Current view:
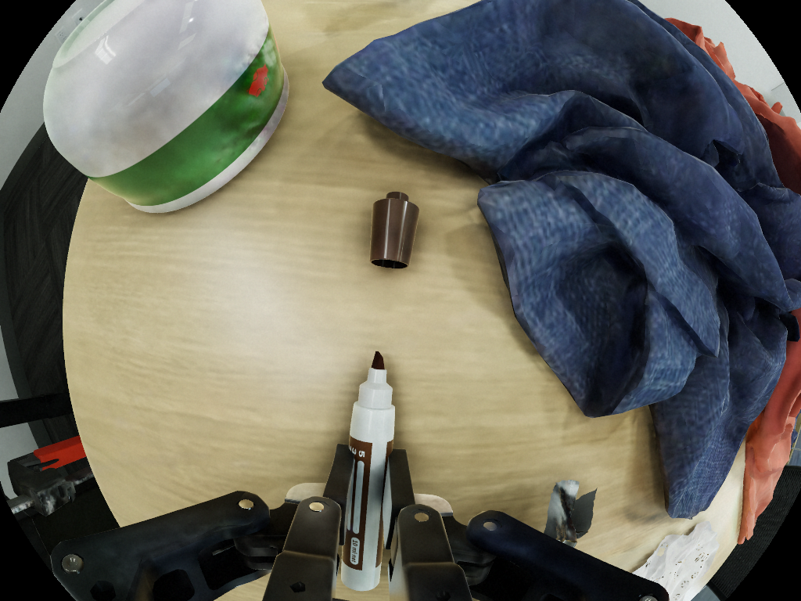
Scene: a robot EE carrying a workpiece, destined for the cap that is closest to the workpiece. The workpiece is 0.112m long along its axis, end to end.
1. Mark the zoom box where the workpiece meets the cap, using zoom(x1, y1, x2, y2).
zoom(260, 200, 500, 440)
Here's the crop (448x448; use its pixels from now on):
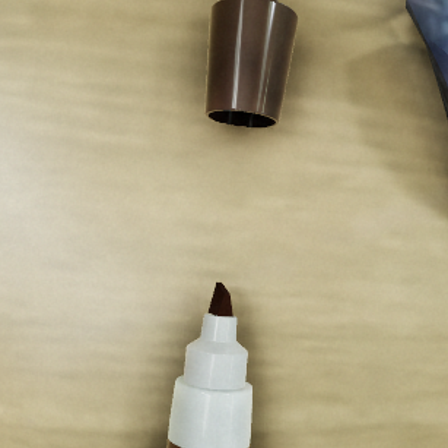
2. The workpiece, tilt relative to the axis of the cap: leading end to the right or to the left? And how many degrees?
0°
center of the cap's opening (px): (242, 119)
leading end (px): (222, 282)
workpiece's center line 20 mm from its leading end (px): (213, 379)
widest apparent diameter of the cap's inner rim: 68 px
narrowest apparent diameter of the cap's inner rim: 15 px
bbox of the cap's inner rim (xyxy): [208, 110, 275, 127]
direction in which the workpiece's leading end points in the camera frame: [0.10, -0.99, 0.12]
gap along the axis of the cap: 33.3 mm
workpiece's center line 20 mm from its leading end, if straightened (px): (212, 378)
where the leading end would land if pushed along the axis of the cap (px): (240, 121)
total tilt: 1°
